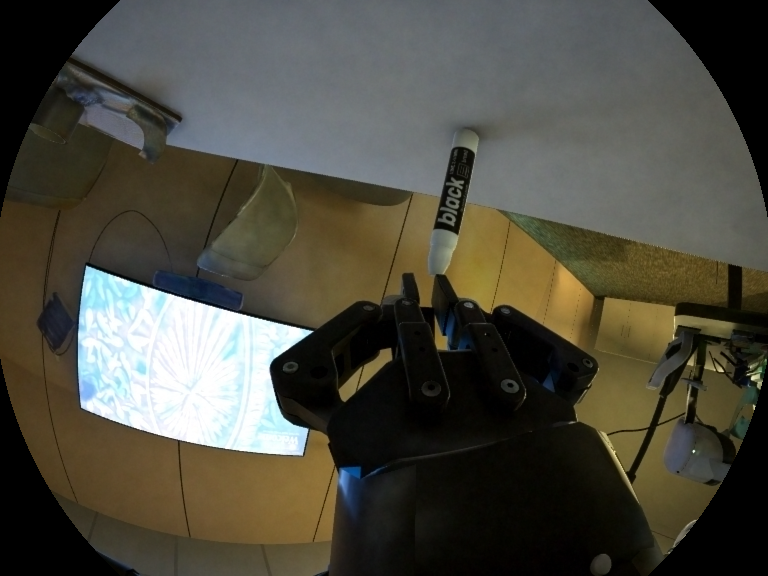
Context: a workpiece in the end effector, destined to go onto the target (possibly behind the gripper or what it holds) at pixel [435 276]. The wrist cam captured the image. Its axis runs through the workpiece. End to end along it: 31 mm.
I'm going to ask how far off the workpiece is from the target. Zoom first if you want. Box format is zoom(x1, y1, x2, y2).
zoom(380, 240, 480, 340)
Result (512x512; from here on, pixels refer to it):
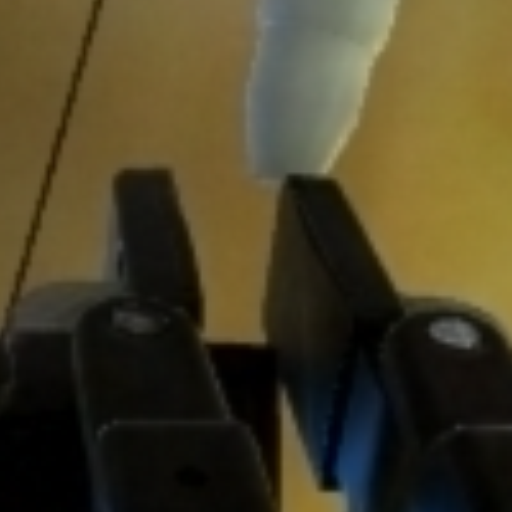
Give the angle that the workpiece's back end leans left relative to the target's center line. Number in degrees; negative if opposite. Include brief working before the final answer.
Leading end at [216, 342]
10 mm back along its center line: [211, 424]
If it were straight, that would be at [194, 422]
The difference has a component of 17.1 px right
At about 8.23 px/mm, that's 17.1 / 8.23 = 2.1 mm
Its back end leans asin(2.1 / 10) = 12° that way, so its leading end points left
=> -12
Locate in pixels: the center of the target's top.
[281, 185]
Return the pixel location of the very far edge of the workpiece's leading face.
[217, 341]
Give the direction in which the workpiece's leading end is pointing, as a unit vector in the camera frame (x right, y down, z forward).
[0.06, -1.00, 0.04]
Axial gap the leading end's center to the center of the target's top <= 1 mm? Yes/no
No
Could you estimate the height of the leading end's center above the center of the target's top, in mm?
20.7 mm
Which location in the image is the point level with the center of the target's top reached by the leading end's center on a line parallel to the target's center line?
[260, 178]
